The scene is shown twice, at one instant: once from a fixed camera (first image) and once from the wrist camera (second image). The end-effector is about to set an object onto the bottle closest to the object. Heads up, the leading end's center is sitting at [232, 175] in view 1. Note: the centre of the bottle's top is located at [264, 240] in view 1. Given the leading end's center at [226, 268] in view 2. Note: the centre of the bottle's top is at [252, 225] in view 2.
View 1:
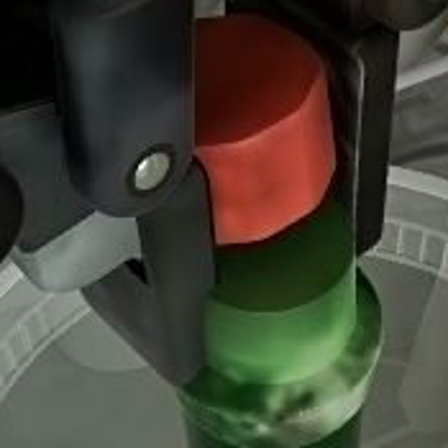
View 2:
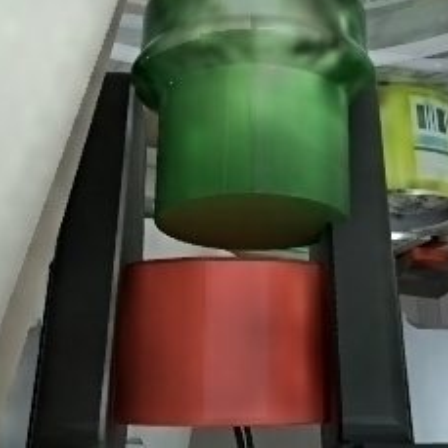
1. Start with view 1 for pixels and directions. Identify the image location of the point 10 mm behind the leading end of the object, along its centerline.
[219, 107]
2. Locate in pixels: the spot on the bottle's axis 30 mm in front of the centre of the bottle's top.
[256, 34]
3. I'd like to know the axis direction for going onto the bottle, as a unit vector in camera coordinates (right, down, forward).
[0.07, 0.61, 0.79]
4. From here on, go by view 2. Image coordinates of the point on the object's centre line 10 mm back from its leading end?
[224, 372]
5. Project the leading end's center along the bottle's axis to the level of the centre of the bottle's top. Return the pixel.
[226, 247]
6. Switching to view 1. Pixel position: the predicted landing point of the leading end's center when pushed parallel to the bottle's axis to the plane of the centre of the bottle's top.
[233, 187]
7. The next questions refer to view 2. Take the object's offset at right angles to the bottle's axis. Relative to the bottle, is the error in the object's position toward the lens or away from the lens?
Away from the lens
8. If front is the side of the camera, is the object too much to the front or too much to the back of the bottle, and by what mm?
Too much to the back, 8.5 mm.
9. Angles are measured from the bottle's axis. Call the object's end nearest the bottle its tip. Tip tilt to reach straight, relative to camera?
8° away from the camera.
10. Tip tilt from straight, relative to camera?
8° toward the camera.
